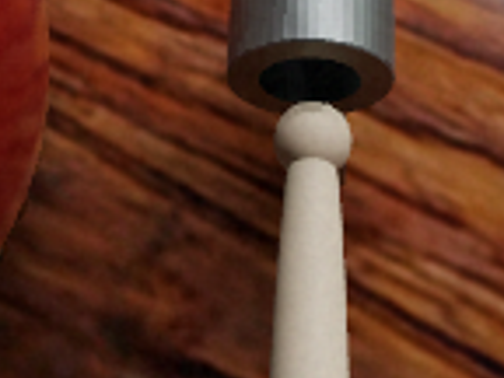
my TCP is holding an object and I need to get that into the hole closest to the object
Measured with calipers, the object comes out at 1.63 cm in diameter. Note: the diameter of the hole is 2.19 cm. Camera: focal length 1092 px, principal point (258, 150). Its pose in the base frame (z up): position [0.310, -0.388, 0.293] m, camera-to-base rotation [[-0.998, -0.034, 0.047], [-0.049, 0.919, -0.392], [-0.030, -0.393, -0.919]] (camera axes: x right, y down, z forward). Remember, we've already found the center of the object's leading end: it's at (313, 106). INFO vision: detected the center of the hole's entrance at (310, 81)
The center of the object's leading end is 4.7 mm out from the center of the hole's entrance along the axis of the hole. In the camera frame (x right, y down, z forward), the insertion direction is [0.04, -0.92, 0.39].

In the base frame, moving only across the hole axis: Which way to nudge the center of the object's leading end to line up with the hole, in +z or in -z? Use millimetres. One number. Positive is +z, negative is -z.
2.5
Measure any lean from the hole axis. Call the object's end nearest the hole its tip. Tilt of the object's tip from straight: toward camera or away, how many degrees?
Away, 5°
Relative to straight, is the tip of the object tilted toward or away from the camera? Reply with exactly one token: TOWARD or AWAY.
AWAY
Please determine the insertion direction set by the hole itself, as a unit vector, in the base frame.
[0.01, -1.00, 0.00]
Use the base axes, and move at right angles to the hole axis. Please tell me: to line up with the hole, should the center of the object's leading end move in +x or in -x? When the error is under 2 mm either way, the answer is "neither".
neither
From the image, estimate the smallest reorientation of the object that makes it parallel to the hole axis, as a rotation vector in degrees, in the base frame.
[-5, 0, 0]
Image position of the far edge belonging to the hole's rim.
(309, 104)
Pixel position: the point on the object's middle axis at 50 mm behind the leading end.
(309, 333)
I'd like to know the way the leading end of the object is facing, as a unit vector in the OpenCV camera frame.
[0.04, -0.88, 0.47]
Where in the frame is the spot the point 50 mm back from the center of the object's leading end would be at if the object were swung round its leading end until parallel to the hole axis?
(308, 340)
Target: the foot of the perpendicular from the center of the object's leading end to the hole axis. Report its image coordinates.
(309, 101)
